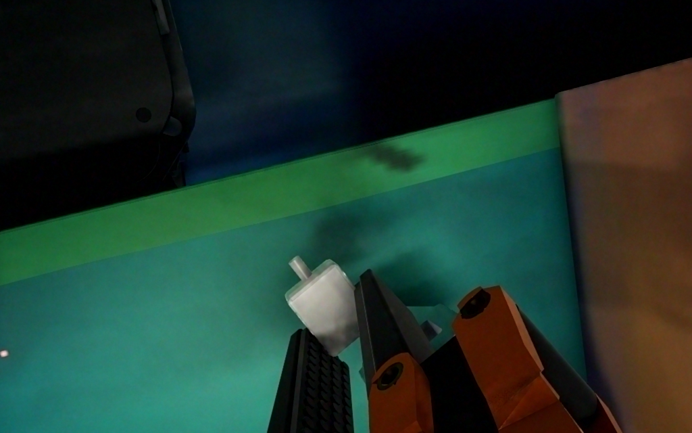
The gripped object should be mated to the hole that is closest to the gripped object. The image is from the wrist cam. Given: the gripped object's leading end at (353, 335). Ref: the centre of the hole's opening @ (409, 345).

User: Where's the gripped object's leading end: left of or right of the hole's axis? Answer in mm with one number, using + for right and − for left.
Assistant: -12

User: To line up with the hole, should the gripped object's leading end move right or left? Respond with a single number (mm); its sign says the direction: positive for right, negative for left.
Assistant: 12

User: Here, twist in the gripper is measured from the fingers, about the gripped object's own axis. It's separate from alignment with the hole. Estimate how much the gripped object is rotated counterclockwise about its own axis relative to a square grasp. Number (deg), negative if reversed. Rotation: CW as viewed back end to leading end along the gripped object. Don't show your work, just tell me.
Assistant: 14

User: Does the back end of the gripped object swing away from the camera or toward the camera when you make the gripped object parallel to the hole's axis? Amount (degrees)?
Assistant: away, 1°

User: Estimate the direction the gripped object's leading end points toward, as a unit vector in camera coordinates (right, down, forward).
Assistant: [0.60, 0.78, 0.17]

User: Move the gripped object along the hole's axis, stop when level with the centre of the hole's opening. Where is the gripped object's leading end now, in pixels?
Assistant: (381, 370)

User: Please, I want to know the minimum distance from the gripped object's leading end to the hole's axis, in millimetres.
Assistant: 12 mm
